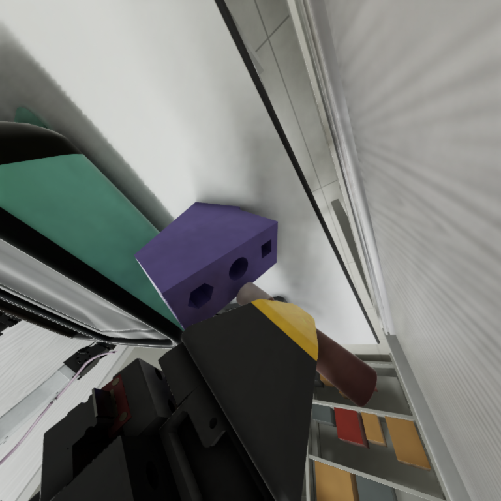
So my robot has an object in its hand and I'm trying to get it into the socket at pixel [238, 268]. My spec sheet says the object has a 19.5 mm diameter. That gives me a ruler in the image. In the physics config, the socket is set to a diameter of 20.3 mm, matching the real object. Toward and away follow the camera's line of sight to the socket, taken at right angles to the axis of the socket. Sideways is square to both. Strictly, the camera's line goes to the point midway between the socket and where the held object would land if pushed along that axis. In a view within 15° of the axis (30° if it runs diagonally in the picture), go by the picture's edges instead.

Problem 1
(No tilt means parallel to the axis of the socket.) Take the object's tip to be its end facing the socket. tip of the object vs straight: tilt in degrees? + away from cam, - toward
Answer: -4°

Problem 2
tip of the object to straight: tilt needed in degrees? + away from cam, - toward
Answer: +4°

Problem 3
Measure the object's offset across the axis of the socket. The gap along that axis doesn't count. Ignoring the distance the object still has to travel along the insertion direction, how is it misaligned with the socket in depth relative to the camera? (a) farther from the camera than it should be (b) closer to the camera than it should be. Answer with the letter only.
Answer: a

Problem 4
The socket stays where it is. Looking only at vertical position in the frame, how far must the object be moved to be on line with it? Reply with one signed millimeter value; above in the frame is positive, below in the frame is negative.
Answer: +12.5 mm
